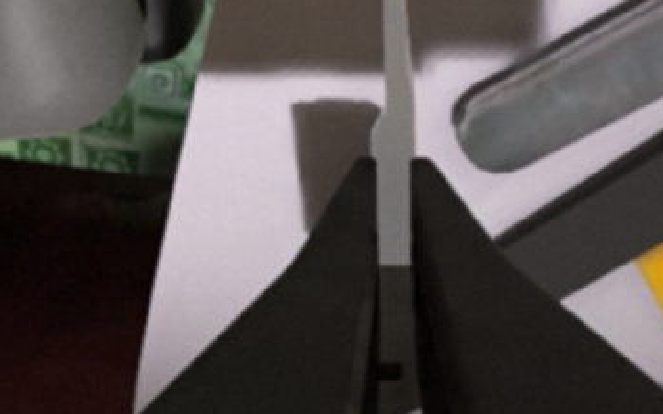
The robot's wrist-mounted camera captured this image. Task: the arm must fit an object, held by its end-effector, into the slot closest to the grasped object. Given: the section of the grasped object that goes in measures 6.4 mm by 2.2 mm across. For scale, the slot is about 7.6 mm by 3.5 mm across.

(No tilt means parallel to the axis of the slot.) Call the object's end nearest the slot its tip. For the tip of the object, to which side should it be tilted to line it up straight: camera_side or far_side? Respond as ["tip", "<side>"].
["tip", "far_side"]

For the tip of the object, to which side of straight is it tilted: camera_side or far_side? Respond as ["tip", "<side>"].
["tip", "camera_side"]

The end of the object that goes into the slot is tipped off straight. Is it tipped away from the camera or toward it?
toward

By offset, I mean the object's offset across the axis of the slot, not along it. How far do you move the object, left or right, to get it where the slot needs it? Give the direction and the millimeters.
3.4 mm left
